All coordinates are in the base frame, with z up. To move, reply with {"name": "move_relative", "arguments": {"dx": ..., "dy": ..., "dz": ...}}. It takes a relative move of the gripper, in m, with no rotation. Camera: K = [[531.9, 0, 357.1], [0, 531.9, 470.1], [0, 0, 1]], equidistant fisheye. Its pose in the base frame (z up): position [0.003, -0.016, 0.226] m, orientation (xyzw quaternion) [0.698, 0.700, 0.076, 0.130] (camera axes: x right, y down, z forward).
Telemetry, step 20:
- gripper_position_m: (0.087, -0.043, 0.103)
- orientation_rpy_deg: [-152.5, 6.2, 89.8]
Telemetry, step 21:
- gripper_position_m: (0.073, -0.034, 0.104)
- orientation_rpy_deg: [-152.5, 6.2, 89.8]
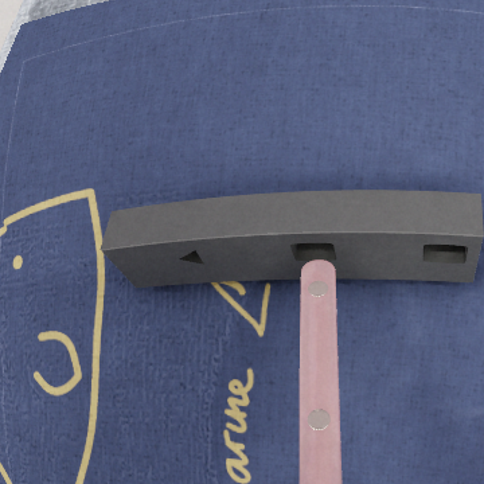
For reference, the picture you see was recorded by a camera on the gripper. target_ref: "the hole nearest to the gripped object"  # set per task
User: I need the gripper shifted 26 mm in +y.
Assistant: {"name": "move_relative", "arguments": {"dx": 0.000, "dy": 0.026, "dz": 0.000}}

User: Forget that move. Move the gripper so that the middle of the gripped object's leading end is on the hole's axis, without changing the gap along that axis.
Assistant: {"name": "move_relative", "arguments": {"dx": 0.002, "dy": -0.003, "dz": -0.005}}

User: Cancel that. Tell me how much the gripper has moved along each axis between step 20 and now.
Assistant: (-0.014, 0.009, 0.001)
